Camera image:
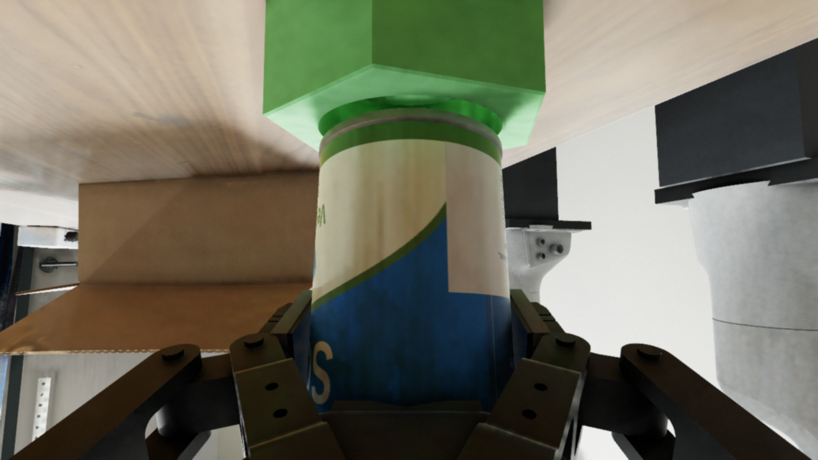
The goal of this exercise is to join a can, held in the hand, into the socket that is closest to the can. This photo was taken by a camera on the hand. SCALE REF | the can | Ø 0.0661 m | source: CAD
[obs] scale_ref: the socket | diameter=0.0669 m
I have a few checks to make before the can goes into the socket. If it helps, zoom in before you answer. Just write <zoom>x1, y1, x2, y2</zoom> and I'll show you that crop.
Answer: <zoom>250, 0, 710, 460</zoom>
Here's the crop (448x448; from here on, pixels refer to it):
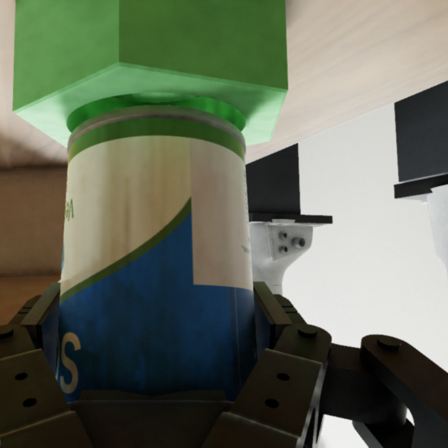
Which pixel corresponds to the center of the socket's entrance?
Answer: (156, 129)
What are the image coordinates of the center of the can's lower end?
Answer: (156, 152)
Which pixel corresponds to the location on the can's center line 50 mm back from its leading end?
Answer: (156, 284)
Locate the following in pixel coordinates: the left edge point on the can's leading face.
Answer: (69, 152)
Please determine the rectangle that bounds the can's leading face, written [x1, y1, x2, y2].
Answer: [67, 104, 245, 183]
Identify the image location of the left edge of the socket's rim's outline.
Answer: (68, 129)
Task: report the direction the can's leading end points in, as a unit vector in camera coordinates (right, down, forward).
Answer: [0.00, -0.97, 0.25]
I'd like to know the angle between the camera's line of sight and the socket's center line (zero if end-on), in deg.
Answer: 72°
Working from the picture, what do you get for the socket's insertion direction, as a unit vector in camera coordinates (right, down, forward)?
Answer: [0.00, -1.00, 0.08]
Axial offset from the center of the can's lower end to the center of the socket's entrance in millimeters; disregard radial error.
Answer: 9.0 mm
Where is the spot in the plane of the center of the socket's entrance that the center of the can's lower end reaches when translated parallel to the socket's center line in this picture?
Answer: (156, 129)
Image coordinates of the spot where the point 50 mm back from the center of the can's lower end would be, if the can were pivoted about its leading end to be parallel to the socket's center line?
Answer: (157, 285)
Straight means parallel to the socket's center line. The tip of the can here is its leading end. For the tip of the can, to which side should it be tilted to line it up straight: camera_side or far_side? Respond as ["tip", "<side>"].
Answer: ["tip", "camera_side"]
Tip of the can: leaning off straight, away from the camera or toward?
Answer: Away
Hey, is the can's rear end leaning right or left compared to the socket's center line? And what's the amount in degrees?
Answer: 0°
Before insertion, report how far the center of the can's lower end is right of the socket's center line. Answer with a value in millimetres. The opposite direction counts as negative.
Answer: 0.1
